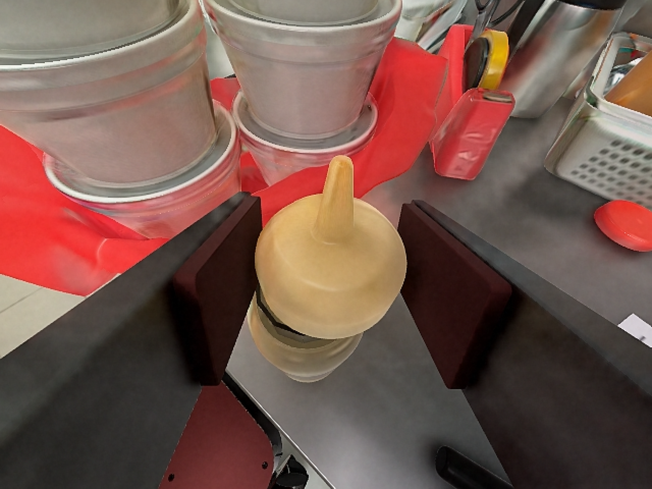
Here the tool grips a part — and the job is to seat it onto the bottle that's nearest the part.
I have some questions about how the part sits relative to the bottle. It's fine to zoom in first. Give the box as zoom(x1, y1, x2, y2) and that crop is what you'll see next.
zoom(190, 100, 480, 390)
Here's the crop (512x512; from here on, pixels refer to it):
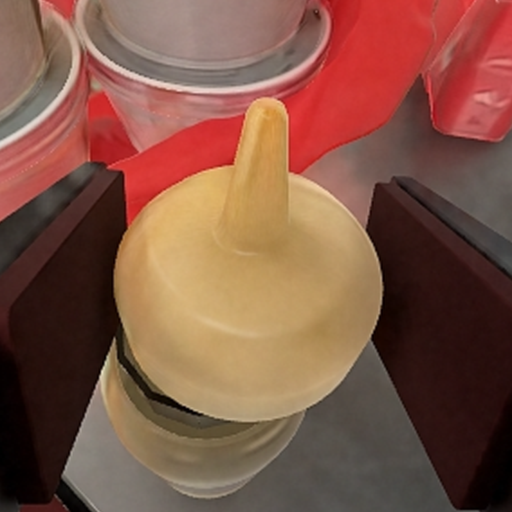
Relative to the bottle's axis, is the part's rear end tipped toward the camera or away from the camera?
Away
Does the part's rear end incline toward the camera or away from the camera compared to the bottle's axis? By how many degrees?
Away, 6°
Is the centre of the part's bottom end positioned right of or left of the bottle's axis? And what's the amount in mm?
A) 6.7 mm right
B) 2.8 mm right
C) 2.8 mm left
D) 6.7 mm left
A
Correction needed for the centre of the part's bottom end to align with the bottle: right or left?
Left
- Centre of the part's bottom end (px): x=244, y=303
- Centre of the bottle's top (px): x=207, y=318
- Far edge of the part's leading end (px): x=247, y=217
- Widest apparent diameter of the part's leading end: 237 px
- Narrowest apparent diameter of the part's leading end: 206 px
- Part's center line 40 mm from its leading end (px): x=267, y=113
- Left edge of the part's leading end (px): x=127, y=297
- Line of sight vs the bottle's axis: 23°
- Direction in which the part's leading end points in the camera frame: [-0.05, 0.60, 0.80]
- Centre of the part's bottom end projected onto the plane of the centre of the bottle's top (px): x=242, y=320
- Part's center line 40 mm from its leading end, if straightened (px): x=269, y=138
